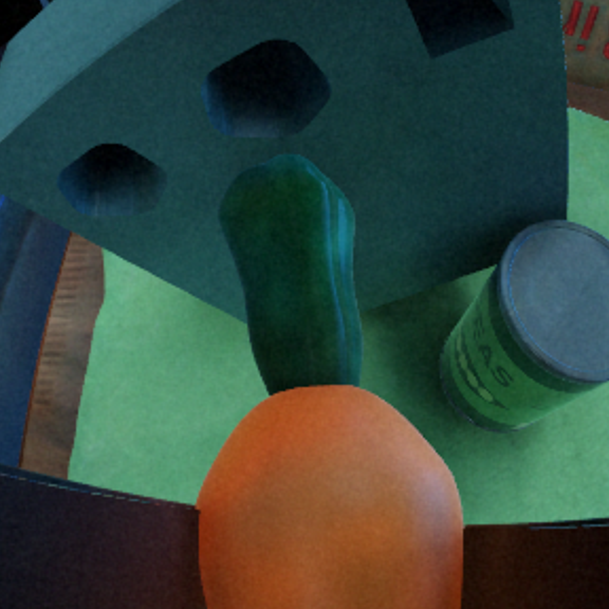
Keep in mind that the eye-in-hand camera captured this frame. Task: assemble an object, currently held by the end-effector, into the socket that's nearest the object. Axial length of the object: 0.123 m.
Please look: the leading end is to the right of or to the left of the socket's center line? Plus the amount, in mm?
0.8 mm left
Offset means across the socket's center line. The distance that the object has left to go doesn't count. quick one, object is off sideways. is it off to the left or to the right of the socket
to the left
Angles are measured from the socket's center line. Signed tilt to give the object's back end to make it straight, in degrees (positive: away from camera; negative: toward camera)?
-4°
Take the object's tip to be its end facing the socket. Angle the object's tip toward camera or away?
away
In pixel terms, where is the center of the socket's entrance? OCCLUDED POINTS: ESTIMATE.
(267, 94)
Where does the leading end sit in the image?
(278, 175)
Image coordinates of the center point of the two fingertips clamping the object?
(324, 554)
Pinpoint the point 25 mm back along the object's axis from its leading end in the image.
(305, 351)
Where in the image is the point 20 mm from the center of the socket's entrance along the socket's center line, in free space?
(287, 190)
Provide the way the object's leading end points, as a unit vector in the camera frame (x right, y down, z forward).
[-0.13, -0.94, 0.32]
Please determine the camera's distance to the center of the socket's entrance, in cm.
8.0 cm
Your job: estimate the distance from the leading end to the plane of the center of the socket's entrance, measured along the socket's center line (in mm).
16.9
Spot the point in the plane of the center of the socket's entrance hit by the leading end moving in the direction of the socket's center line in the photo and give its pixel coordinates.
(262, 96)
